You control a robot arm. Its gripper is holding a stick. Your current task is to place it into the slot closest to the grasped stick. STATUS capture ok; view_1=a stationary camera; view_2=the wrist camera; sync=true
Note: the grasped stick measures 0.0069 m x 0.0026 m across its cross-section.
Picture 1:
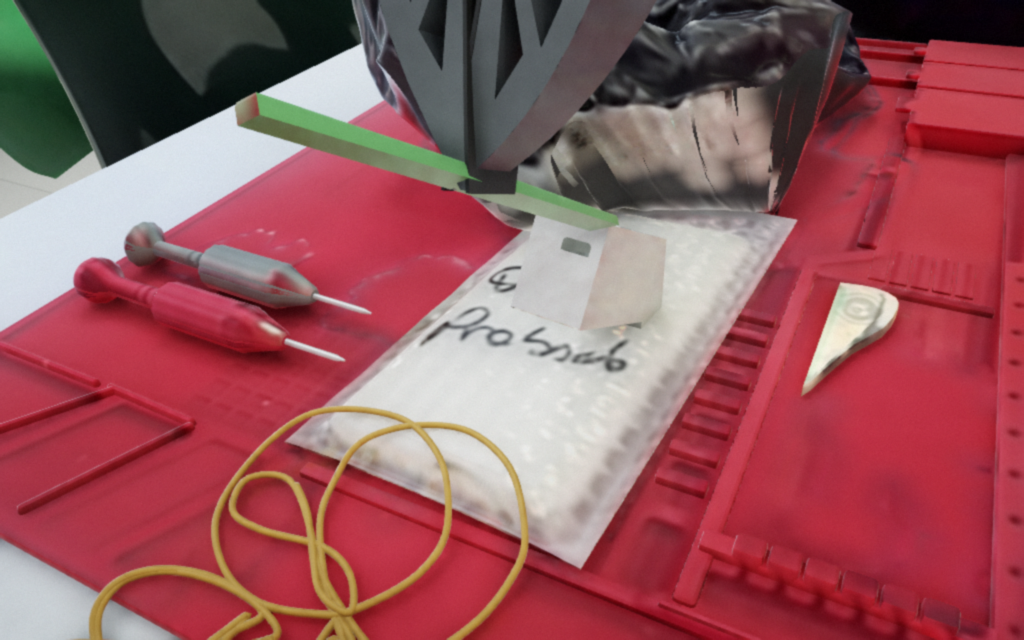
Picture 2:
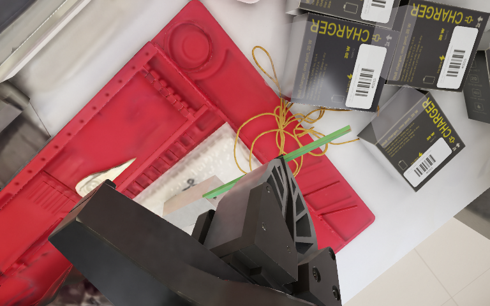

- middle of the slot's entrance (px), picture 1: (576, 246)
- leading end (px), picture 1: (605, 222)
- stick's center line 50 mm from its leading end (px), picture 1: (529, 198)
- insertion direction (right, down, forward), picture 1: [0.41, -0.03, 0.91]
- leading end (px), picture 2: (205, 197)
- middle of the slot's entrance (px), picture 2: (213, 195)
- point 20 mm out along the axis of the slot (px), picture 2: (229, 187)
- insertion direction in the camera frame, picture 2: [-0.72, 0.40, 0.57]
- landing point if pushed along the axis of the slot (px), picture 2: (204, 197)
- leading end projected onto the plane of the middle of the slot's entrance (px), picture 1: (607, 223)
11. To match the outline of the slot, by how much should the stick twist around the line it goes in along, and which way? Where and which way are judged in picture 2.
Clockwise, 28°.
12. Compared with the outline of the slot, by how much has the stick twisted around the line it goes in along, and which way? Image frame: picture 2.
Anticlockwise, 28°.
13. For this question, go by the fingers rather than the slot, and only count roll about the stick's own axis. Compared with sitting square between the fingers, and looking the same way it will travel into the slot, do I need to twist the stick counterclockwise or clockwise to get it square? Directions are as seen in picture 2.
clockwise
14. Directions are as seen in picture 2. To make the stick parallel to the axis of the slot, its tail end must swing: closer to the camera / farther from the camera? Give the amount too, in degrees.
farther, 1°
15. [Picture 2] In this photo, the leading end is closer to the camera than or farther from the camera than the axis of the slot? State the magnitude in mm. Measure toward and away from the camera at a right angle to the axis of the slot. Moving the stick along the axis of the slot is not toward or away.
closer, 9.7 mm
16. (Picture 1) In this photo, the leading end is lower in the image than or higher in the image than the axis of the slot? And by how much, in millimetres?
higher, 7.2 mm
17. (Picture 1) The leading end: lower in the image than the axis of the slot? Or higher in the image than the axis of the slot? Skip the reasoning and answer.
higher
